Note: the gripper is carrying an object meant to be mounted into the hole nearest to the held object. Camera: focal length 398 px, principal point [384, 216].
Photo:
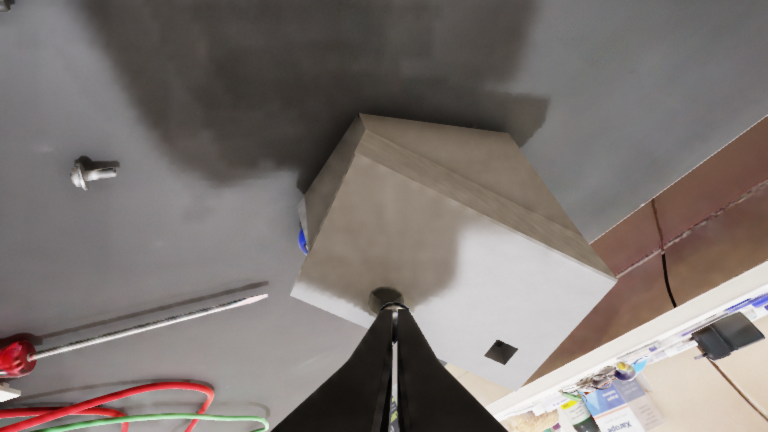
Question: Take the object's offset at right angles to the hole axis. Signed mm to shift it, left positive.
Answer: 3.2 mm

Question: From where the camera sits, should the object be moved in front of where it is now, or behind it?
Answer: in front

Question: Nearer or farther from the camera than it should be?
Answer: farther

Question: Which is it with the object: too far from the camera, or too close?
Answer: Too far from the camera, 2.4 mm.
